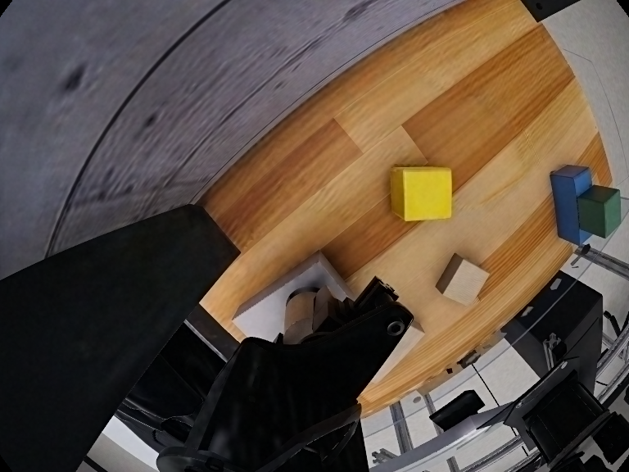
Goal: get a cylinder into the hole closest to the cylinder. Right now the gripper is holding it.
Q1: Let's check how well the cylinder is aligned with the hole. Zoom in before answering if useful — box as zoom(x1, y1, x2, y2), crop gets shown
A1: zoom(260, 260, 360, 360)
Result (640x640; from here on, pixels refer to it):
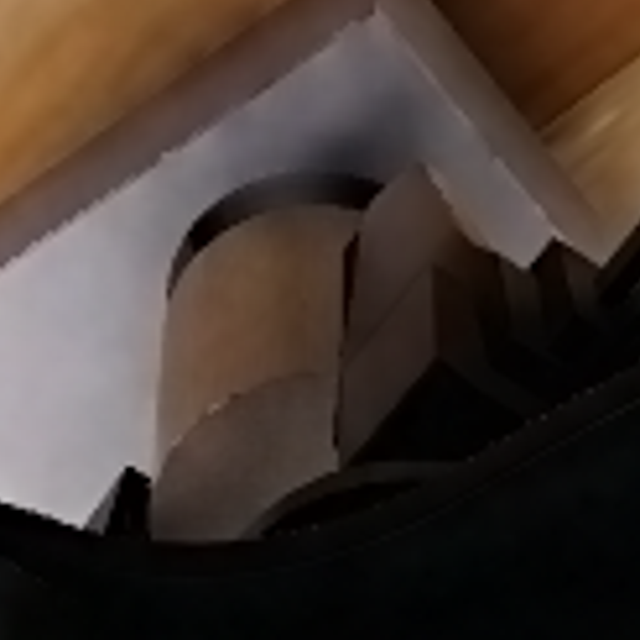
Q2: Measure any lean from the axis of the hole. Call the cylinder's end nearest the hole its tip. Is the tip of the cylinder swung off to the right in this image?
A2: No.
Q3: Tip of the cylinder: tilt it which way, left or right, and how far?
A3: 5° to the right
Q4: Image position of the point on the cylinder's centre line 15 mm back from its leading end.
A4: [320, 422]
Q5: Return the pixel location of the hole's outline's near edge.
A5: [327, 171]
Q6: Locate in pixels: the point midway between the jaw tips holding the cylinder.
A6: [342, 426]
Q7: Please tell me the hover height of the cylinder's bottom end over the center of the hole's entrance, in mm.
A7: 5.7
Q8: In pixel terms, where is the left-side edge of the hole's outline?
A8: [166, 292]
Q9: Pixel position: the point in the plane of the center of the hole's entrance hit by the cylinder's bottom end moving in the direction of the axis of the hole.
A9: [315, 309]
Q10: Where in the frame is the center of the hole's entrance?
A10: [316, 305]
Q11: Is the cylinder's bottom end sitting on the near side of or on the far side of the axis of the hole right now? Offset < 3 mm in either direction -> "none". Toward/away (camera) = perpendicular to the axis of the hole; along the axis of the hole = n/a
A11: none
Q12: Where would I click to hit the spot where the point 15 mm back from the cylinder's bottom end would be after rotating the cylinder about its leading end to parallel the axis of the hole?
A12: [306, 426]
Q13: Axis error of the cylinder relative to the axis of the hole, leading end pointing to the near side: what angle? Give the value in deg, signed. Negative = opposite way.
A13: -2
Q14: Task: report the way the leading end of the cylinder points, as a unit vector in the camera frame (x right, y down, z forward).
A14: [-0.06, -0.24, 0.97]
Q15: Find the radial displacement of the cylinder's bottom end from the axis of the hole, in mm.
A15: 0.4
